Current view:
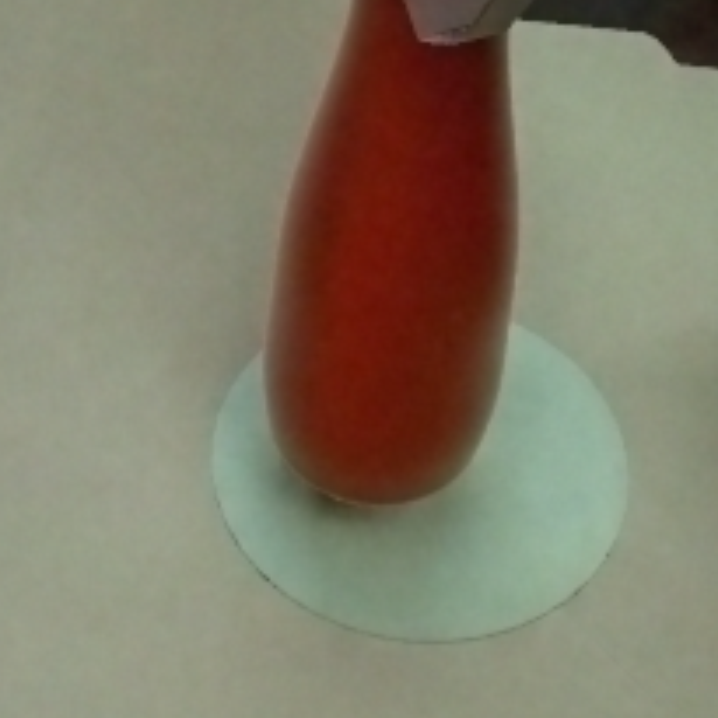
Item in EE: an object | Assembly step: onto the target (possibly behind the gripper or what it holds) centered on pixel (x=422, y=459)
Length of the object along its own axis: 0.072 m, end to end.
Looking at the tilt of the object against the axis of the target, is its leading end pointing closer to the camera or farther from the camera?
closer
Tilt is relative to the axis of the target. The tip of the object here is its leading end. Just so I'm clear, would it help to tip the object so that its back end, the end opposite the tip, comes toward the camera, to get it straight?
Yes
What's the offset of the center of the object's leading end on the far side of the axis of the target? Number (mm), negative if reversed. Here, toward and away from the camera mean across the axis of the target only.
0
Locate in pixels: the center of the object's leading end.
[374, 425]
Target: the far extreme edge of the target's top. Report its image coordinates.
[445, 299]
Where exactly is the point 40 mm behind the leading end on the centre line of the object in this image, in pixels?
[422, 66]
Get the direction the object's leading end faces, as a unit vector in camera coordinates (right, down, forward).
[-0.13, 0.70, 0.71]
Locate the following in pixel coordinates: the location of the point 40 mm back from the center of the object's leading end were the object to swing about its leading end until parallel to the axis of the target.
[423, 79]
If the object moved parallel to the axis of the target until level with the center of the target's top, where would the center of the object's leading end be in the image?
[371, 448]
